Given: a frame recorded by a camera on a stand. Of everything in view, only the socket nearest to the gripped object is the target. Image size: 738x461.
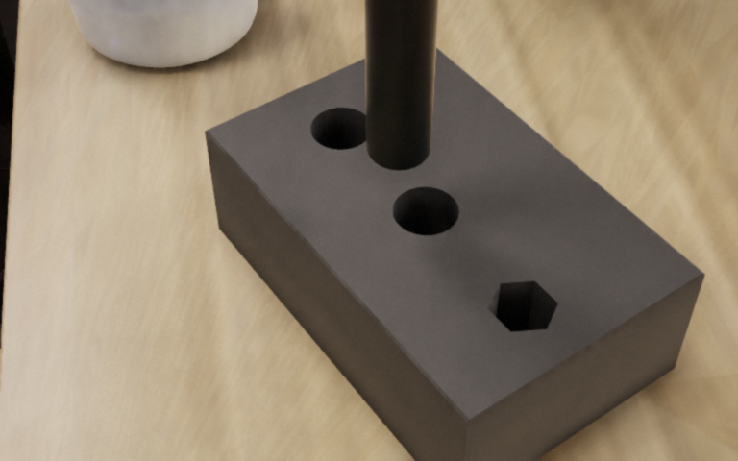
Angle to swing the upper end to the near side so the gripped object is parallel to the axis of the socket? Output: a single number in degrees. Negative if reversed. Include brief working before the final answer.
If it were straight, the gripped object would be seen about 46° from end-on
It's seen about 44° from end-on
Its upper end leans 46 - 44 = 2° to the near side, so its bottom points to the far side
Final answer: -2
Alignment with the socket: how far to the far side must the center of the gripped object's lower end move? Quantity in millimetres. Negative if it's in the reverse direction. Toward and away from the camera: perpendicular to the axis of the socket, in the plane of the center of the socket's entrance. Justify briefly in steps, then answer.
Bottom at (398, 148), socket at (425, 210)
Gap along the axis ≈ 22.9 mm
Pushed straight in, it lands at (397, 215)
Its miss has a component of 5.9 px to the near side
Scale that way ≈ 2.96 px/mm
Offset = 5.9 / 2.96 = 2.0 mm
Final answer: 2.0
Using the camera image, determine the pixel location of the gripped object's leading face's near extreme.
(397, 172)
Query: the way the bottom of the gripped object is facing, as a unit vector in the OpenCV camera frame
[0.01, 0.64, 0.77]
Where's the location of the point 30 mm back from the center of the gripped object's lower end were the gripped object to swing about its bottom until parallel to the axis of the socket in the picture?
(400, 45)
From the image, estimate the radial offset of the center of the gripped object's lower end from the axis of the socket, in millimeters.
7.3 mm
